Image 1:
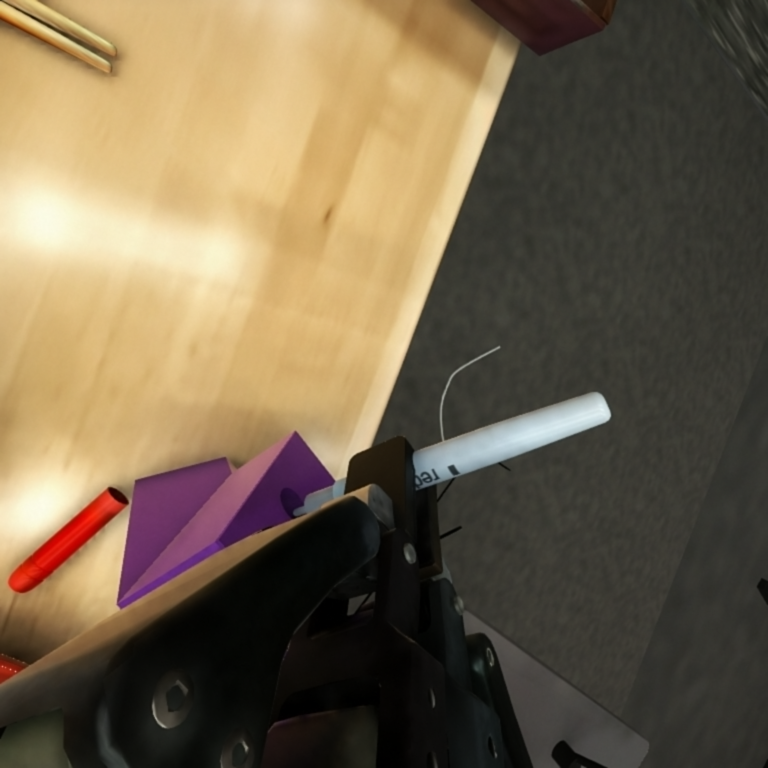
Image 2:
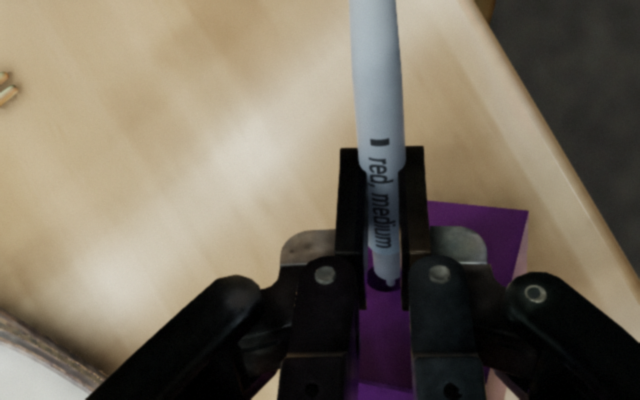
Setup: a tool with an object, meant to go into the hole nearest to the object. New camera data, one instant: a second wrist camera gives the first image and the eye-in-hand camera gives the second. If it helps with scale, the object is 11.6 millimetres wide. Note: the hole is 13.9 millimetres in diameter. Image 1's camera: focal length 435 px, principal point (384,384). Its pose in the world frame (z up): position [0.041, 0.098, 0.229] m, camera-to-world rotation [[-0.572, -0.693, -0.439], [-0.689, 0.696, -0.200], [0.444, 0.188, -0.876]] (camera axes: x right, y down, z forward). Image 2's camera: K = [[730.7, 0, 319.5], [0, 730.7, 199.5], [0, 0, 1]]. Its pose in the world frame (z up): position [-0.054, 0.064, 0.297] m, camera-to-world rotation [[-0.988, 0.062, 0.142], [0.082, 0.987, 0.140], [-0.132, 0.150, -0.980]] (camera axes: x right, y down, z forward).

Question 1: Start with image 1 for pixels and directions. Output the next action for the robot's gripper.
Tilt the object's rear end 10° up in the image and 11° away from the camera, pivoting on its leading end. Move the object 2.9 mm up in the image and 2.9 mm away from the camera. Then slide it straight in.
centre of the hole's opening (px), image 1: (293,504)
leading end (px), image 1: (294,513)
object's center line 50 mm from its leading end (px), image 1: (412,472)
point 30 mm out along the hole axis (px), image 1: (357,463)
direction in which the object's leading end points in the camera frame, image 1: [-0.83, 0.38, 0.40]
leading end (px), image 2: (390,284)
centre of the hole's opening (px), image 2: (388,276)
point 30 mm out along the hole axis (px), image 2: (379,194)
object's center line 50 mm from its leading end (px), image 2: (383,169)
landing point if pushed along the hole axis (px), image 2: (390,285)
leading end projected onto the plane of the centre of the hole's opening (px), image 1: (293,513)
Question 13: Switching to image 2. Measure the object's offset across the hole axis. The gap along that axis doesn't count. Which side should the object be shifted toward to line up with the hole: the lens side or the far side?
the far side
